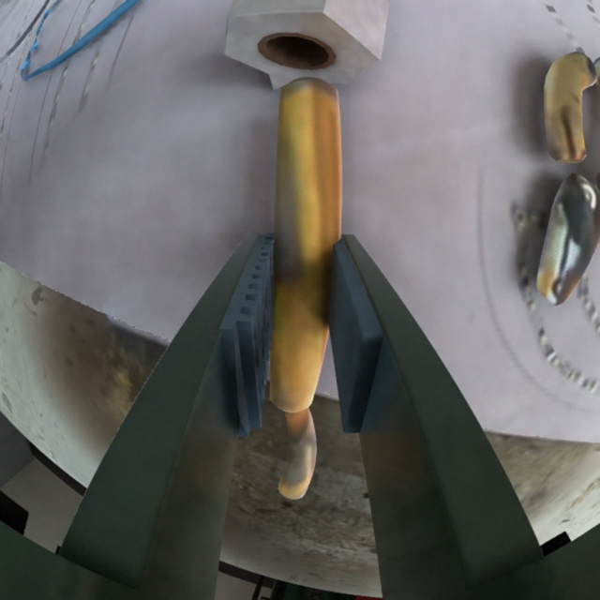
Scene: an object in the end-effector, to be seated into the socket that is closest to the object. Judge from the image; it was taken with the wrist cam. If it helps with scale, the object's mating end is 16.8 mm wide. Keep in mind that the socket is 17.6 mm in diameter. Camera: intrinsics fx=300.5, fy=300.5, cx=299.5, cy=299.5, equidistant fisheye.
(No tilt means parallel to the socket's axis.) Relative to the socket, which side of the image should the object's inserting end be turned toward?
Right
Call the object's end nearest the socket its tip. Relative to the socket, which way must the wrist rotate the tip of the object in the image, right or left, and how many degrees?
Right, 7.3 degrees
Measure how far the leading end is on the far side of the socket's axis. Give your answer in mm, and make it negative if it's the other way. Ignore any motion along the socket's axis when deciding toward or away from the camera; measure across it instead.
4.3
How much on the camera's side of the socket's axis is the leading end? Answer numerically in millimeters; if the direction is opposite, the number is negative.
-4.3
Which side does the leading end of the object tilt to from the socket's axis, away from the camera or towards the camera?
Away
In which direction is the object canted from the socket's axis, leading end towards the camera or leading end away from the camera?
Away
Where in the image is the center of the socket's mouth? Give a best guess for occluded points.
(296,52)
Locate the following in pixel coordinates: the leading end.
(310,84)
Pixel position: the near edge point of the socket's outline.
(298,37)
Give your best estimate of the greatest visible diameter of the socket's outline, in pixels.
65 px
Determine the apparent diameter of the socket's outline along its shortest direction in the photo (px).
29 px
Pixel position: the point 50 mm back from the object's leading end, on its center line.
(300,259)
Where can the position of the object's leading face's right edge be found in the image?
(334,87)
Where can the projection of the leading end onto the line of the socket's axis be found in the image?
(291,74)
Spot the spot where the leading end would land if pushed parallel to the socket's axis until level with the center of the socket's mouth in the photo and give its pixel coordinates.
(315,63)
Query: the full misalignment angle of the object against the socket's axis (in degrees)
7.6°
